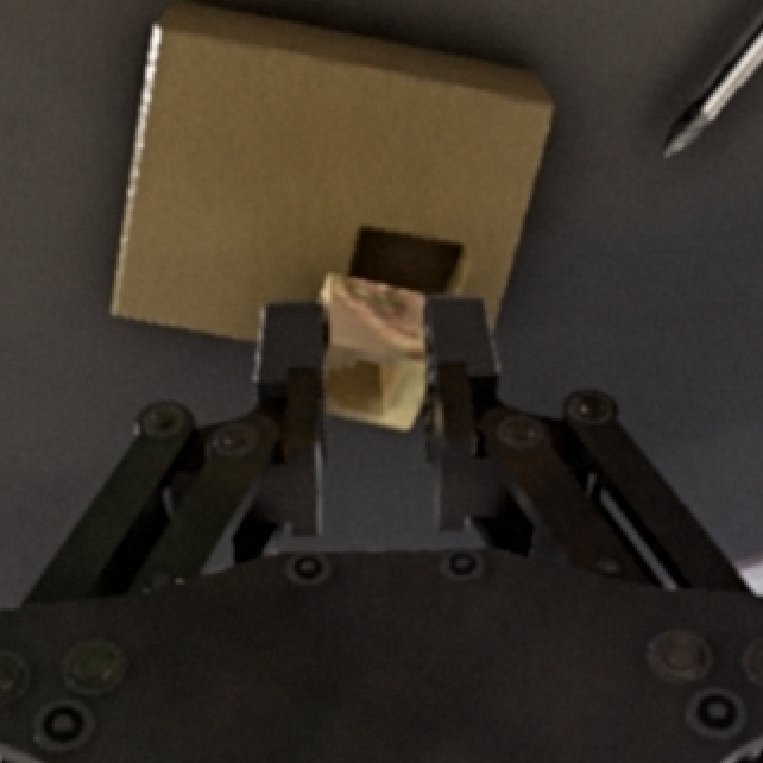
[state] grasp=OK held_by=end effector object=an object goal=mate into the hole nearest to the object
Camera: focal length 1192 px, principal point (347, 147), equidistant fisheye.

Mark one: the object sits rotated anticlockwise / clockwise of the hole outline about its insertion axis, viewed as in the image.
clockwise
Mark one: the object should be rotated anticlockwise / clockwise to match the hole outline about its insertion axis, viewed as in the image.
anticlockwise
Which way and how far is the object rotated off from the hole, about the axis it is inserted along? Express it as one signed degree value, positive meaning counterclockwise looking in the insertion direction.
-5.4°
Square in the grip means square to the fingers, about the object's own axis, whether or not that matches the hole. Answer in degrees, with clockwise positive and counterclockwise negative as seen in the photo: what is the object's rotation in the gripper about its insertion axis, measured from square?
+18.5°
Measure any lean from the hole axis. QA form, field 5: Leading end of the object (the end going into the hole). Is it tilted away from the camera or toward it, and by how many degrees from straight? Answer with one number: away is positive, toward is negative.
-13.0°
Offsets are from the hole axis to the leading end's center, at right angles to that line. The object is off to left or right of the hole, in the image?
Left
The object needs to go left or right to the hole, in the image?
Right
